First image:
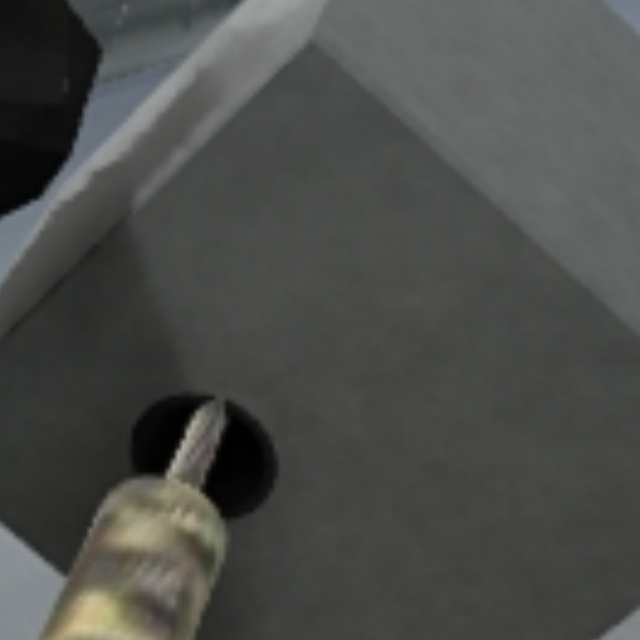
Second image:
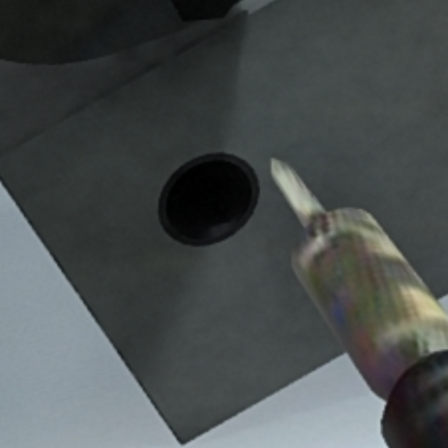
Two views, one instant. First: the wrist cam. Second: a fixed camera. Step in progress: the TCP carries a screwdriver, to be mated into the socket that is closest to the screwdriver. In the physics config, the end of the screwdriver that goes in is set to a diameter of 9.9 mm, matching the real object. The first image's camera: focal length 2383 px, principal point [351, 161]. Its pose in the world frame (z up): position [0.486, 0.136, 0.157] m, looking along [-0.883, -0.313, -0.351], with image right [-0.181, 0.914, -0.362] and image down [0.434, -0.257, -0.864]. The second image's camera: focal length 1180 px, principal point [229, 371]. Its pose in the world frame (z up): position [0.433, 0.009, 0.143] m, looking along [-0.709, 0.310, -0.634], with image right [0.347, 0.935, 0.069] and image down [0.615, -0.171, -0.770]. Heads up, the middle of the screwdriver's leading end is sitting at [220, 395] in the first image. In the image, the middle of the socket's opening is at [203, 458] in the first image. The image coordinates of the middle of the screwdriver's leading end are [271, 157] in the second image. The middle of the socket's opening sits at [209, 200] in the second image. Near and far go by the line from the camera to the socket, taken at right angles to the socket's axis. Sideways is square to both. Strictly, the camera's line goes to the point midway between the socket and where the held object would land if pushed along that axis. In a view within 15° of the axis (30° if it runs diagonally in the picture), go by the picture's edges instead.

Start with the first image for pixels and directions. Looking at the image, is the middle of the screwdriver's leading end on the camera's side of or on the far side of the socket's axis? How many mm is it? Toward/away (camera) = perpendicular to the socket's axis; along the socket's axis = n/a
camera's side, 9.3 mm
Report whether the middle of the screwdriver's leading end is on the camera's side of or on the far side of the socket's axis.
camera's side
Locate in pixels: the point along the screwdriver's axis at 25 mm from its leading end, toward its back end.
[141, 580]
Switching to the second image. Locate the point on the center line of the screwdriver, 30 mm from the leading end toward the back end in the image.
[380, 311]
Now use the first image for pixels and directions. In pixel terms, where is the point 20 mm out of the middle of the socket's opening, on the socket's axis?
[143, 597]
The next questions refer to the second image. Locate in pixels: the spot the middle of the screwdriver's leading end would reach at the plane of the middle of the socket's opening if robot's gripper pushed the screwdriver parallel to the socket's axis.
[258, 141]
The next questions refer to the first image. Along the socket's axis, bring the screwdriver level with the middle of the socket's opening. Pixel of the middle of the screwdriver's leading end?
[231, 371]
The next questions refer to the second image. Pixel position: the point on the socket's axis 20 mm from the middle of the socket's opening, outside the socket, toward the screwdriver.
[270, 294]
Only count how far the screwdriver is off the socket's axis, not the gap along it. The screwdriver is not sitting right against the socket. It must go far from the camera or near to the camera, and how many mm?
Far from the camera, by 2.8 mm.
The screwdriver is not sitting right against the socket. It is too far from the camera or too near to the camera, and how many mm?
Too near to the camera, by 2.8 mm.
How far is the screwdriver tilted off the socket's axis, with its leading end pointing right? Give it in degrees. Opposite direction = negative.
1.3
